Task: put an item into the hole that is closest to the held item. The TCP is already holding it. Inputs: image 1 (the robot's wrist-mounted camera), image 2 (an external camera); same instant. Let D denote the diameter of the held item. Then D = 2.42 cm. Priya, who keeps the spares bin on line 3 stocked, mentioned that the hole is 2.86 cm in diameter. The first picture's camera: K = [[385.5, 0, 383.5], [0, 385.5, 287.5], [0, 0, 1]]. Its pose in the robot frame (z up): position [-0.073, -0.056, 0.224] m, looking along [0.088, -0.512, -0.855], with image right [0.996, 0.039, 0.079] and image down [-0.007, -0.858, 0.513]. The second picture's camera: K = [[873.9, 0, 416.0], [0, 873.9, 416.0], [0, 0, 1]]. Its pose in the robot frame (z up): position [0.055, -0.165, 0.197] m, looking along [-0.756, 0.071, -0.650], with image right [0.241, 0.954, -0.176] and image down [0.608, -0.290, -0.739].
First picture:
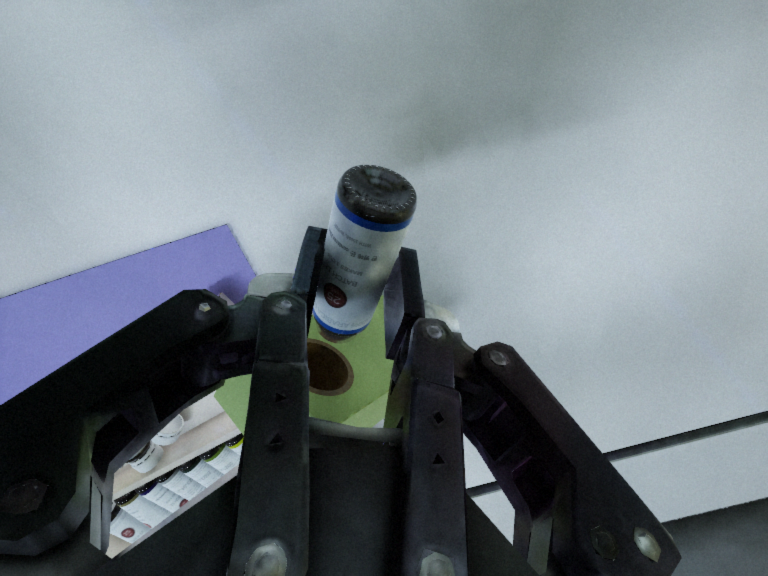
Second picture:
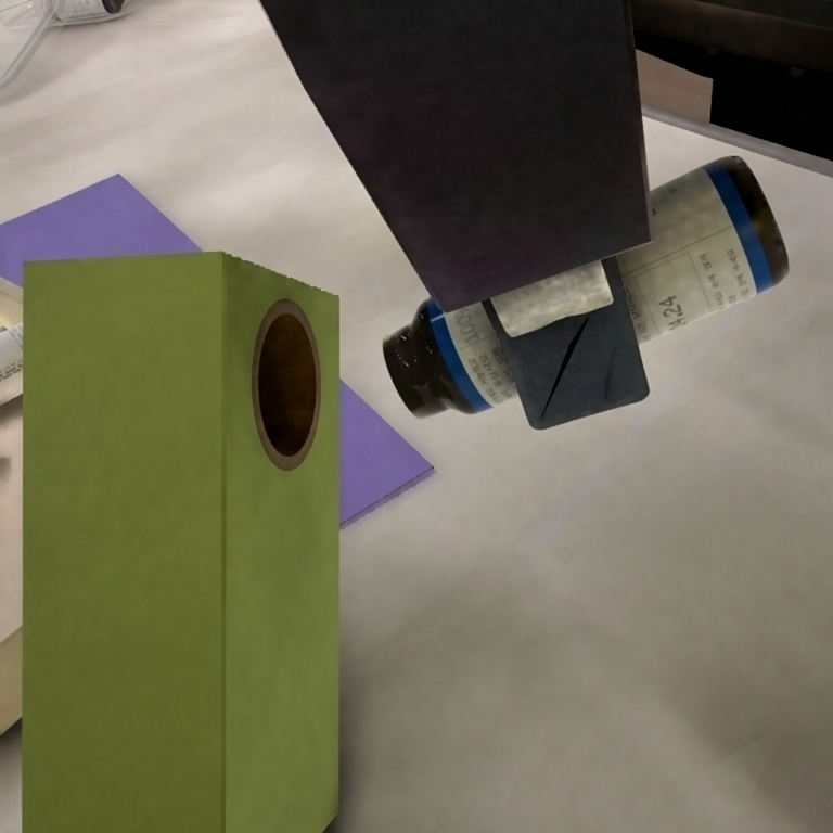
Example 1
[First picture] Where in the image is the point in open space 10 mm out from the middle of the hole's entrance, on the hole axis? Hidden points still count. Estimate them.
(328, 349)
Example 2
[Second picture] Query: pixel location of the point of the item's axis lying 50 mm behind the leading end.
(651, 265)
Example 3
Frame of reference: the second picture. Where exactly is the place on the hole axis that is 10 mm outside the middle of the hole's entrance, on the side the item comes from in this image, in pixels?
(336, 384)
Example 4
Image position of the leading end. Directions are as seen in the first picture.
(337, 324)
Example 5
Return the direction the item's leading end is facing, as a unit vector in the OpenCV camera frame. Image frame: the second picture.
[-0.88, 0.38, 0.29]
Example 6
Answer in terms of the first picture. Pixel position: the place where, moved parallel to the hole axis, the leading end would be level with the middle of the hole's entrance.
(315, 364)
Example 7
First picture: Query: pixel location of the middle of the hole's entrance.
(319, 365)
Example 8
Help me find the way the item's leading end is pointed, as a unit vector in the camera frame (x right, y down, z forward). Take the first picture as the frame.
[-0.26, 0.63, 0.73]
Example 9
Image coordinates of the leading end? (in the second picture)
(405, 377)
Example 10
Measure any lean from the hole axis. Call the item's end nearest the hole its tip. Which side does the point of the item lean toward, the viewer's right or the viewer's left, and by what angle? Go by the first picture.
The viewer's right, 7°
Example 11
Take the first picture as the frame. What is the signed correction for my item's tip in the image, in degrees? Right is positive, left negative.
-7°
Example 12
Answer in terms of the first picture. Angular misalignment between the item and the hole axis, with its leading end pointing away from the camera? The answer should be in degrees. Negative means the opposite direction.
+22
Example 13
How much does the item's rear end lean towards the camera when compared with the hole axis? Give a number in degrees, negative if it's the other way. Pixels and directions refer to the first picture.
+22
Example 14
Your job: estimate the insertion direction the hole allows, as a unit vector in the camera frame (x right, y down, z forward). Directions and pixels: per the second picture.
[-0.96, 0.00, 0.26]
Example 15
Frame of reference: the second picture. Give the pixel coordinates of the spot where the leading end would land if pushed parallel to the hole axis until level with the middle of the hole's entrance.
(291, 378)
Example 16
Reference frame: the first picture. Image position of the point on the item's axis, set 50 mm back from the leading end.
(364, 237)
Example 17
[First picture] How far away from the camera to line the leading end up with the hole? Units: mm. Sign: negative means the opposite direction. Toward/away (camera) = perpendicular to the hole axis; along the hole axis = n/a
+0.7
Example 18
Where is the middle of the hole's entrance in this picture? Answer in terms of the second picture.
(289, 385)
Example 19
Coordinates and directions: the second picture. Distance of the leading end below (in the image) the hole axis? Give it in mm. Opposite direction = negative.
-1.3
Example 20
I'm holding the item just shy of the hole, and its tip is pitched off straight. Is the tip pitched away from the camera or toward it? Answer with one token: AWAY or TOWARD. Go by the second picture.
AWAY
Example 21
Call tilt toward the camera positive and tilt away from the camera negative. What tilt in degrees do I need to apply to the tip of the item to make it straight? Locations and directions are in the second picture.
+2°
